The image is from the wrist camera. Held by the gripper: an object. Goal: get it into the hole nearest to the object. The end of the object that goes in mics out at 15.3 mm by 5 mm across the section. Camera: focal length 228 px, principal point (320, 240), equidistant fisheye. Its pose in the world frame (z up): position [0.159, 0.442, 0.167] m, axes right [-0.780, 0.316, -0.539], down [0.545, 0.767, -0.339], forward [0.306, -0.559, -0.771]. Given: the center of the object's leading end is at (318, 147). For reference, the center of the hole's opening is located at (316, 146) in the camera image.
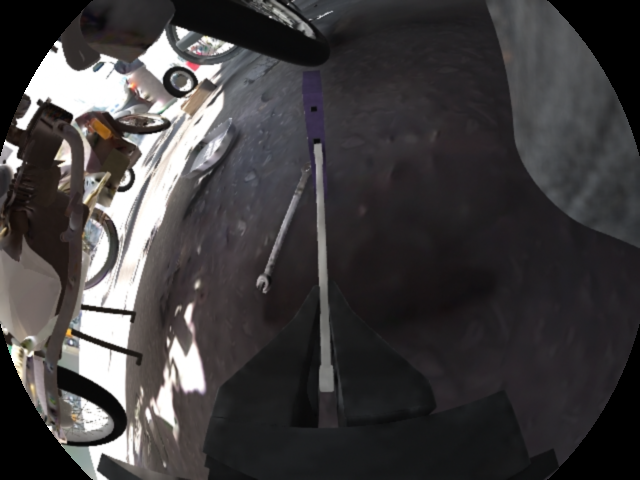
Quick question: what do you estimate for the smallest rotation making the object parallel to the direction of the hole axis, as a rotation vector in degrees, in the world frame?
[-2, 1, 0]
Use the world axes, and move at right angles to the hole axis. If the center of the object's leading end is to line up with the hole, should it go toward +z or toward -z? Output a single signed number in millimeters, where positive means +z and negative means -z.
-3
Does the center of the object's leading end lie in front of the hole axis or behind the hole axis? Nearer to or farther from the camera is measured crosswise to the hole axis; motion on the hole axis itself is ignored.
in front
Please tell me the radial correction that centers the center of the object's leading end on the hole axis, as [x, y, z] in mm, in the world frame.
[2.8, -1.0, -2.9]
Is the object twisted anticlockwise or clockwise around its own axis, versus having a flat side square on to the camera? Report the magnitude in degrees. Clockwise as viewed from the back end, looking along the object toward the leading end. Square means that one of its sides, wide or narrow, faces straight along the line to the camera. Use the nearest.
anticlockwise, 3°
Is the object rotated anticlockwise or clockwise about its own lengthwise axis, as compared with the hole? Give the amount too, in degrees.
anticlockwise, 2°
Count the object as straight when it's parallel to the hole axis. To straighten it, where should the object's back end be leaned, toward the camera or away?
It should be leaned away from the camera.
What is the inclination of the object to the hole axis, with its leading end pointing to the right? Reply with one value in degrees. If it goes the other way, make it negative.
1
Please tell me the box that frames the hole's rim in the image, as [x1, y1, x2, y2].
[312, 138, 321, 154]
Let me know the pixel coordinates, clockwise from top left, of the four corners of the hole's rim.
(312, 139), (320, 138), (321, 153), (314, 154)
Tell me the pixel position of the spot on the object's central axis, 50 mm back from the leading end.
(320, 200)
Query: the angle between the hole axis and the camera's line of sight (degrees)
41°
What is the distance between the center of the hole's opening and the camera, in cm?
18.0 cm
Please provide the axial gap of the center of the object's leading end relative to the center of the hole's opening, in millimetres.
6 mm
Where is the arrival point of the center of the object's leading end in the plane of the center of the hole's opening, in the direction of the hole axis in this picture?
(318, 142)
